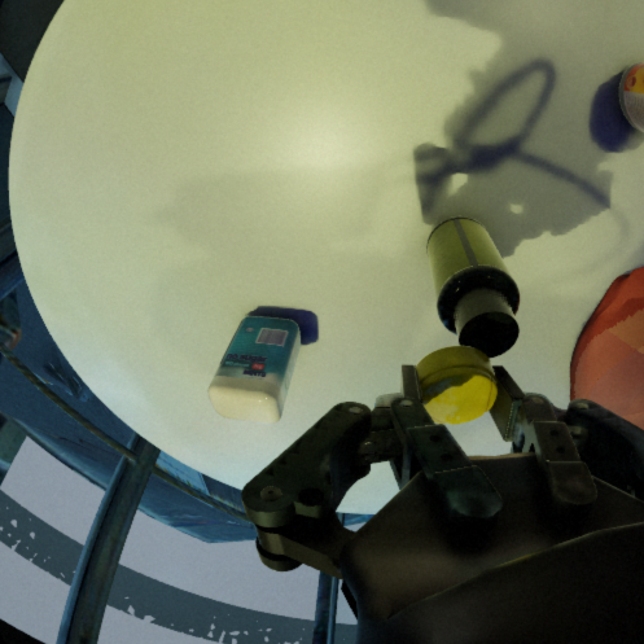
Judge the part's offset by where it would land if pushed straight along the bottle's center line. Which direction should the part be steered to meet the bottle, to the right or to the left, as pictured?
It should be steered to the right.

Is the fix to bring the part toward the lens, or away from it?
Toward the lens, 3.0 mm.

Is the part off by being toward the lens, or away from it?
Away from the lens, 3.0 mm.
